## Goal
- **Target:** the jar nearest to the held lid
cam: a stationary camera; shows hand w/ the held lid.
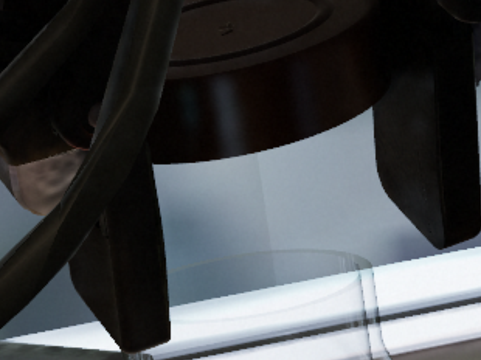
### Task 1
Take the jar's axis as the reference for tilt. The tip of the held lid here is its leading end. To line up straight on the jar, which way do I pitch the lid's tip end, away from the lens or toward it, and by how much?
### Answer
Toward the lens, 5°
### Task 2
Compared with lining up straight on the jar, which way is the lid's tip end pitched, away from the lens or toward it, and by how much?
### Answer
Away from the lens, 5°
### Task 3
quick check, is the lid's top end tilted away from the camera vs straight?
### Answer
no
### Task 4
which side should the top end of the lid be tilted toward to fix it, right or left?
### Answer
right
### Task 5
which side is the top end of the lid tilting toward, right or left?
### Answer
left
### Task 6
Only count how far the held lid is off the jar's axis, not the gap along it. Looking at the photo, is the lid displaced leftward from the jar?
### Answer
No
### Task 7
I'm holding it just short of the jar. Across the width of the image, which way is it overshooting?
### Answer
To the right.
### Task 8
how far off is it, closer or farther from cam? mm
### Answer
closer, 4.7 mm
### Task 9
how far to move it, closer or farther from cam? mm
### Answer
farther, 4.7 mm
